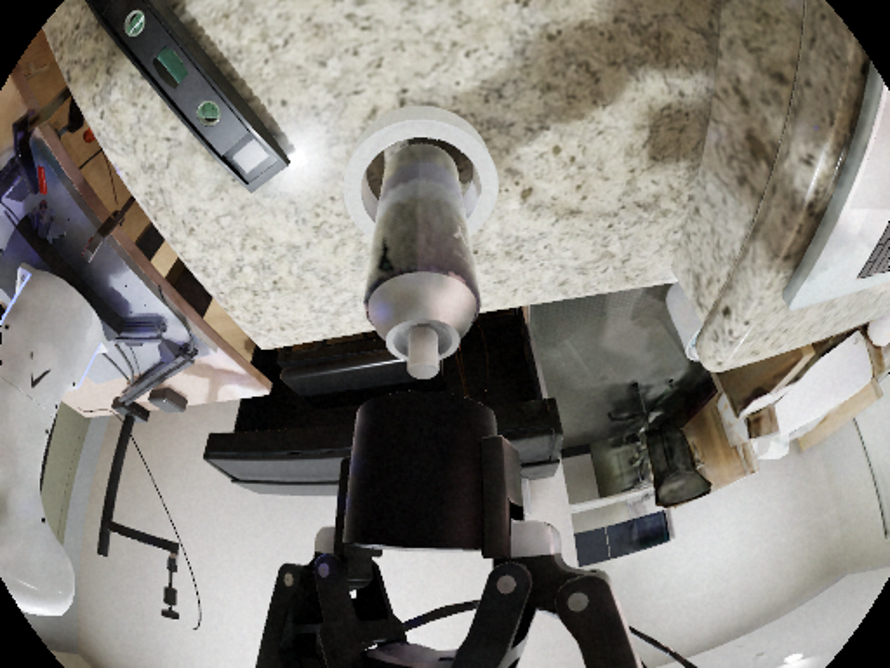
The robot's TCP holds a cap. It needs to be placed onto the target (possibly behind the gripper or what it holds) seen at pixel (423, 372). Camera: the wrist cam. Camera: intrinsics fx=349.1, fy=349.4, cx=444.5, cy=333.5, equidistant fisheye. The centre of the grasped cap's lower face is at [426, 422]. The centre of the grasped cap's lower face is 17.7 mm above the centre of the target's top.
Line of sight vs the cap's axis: 68 deg

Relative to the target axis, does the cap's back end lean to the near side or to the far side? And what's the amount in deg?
Far side, 1 deg

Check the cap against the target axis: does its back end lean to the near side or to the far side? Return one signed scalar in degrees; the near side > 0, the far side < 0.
-1
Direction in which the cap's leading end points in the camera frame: [0.01, -0.80, 0.60]
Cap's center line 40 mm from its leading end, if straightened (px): [430, 530]

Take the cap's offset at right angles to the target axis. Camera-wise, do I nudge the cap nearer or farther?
nearer
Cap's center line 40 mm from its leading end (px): [422, 530]
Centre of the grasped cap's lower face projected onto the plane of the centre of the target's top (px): [424, 380]

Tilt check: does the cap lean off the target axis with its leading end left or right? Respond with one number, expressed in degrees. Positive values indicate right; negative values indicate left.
4
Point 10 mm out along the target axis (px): [424, 395]
